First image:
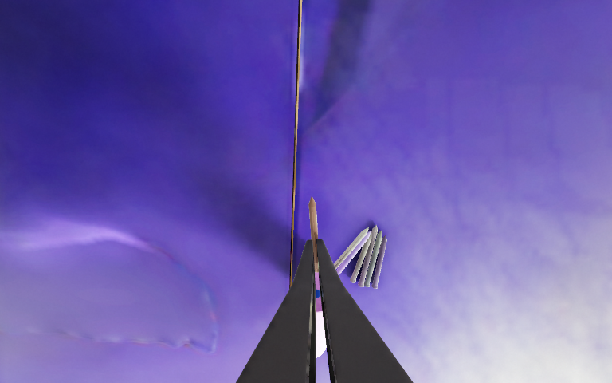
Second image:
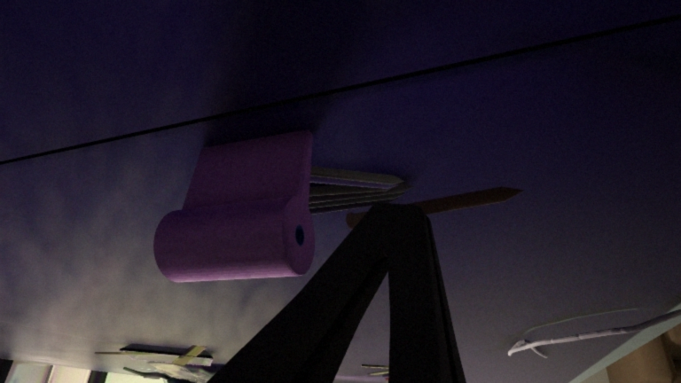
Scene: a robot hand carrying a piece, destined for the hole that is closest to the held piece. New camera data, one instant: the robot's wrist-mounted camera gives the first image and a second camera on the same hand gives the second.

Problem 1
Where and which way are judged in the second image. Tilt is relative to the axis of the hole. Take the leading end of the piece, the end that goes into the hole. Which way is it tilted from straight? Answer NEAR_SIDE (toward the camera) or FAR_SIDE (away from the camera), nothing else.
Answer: FAR_SIDE
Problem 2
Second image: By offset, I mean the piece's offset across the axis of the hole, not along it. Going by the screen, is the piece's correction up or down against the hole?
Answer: The correction is down on the screen.
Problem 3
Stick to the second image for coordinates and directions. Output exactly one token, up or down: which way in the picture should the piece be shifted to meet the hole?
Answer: down
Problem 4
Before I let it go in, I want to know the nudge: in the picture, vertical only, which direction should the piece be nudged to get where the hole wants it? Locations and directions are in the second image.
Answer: Down
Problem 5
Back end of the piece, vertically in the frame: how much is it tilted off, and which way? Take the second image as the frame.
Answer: 4°, up
